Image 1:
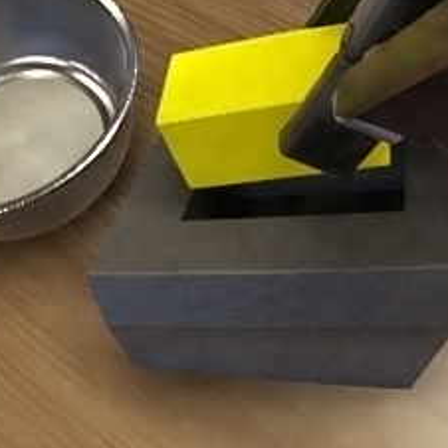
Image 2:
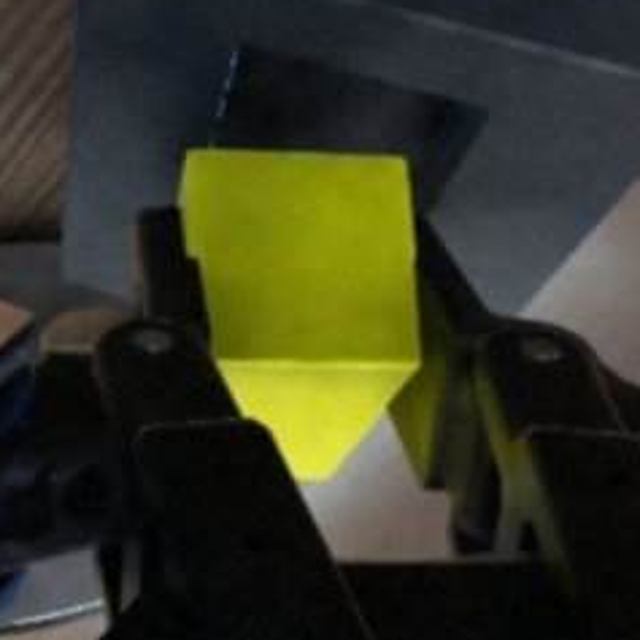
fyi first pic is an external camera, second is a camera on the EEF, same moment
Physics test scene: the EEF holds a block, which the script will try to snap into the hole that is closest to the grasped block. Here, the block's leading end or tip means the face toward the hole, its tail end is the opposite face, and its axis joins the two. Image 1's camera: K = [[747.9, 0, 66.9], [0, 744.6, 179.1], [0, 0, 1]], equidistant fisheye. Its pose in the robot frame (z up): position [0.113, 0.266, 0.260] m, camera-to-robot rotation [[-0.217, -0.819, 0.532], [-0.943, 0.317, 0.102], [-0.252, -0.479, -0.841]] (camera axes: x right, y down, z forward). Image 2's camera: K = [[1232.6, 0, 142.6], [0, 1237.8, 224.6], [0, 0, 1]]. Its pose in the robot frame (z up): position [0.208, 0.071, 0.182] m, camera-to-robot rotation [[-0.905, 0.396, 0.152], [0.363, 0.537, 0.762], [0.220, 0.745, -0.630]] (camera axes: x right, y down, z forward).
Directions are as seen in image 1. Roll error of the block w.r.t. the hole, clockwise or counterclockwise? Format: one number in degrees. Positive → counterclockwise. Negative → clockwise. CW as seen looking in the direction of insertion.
1
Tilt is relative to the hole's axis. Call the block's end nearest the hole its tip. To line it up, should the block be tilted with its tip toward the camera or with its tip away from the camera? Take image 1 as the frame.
Tilt it 13° with its tip toward the camera.
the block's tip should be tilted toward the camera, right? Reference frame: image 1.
yes
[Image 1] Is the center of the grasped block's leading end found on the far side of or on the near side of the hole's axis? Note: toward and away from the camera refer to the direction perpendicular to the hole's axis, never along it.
Far side
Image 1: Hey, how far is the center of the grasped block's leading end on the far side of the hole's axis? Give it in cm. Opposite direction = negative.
0.6
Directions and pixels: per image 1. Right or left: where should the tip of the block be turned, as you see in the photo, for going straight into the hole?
left
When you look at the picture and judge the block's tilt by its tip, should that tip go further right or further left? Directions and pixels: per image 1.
The tip should go further left.
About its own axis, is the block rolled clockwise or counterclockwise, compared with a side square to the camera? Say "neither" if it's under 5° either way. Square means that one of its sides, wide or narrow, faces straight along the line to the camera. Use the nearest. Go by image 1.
Clockwise
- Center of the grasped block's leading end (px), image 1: (291, 141)
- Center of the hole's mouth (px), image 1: (297, 180)
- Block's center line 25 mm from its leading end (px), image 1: (267, 80)
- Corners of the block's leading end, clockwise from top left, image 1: (204, 121), (388, 93), (391, 166), (190, 190)
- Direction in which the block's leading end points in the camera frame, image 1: [0.45, 0.64, 0.62]
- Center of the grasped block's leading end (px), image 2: (263, 243)
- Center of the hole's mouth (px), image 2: (313, 196)
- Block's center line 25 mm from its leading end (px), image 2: (270, 402)
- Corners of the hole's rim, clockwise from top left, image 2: (238, 42), (493, 109), (369, 311), (181, 260)
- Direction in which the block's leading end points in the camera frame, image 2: [0.00, -0.90, 0.43]
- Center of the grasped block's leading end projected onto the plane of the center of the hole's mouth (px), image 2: (275, 189)
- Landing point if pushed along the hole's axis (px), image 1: (296, 169)
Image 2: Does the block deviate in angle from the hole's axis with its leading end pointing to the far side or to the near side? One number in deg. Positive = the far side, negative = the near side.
-4
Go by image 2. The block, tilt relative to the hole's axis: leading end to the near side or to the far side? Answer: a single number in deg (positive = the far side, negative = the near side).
-4
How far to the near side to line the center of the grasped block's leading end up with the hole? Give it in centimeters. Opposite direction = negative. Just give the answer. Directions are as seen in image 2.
0.0
